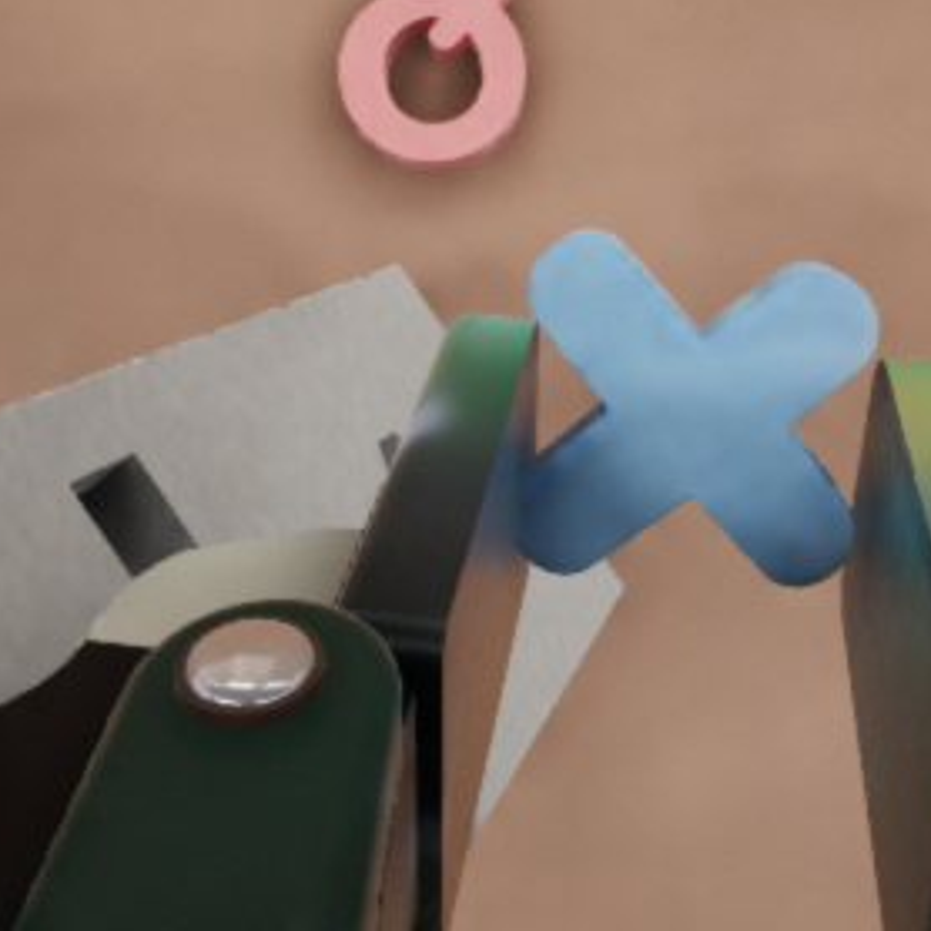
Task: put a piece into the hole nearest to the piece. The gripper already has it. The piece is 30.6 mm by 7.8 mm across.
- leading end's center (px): x=527, y=539
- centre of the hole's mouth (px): x=203, y=615
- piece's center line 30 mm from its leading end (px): x=836, y=275
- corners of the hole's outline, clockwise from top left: x=68, y=484, x=134, y=452, x=330, y=738, x=279, y=794
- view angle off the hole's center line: 50°
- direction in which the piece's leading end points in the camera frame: [-0.74, 0.66, 0.13]
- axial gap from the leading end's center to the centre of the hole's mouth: 34 mm
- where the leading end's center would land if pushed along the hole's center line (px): x=219, y=736
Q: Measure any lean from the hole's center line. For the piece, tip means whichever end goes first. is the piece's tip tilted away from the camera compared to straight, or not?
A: no
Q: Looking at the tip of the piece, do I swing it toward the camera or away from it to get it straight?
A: Away
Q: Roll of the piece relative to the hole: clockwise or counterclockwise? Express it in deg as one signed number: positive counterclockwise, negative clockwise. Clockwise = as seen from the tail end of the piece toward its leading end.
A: +4
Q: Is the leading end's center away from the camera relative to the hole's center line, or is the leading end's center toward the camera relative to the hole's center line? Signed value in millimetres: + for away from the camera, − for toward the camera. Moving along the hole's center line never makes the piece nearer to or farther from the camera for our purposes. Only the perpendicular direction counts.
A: -6
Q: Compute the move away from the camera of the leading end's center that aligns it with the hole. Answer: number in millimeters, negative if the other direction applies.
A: +6
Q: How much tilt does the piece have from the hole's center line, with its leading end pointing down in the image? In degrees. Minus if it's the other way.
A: +7
